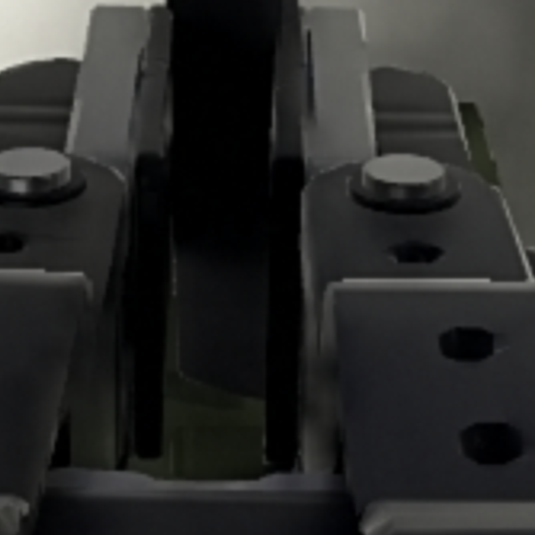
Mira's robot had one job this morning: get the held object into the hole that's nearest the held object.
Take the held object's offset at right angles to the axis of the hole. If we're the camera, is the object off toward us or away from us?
away from us

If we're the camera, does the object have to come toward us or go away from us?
toward us

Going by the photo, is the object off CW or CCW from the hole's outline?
It's off 27° CW.

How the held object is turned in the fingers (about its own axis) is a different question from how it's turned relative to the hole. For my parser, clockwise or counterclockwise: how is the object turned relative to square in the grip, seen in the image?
clockwise

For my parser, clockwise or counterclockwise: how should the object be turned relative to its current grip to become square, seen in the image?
counterclockwise

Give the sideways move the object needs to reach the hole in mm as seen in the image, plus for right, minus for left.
+2.3 mm

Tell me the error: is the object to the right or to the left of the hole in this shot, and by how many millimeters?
To the left, 2.3 millimeters
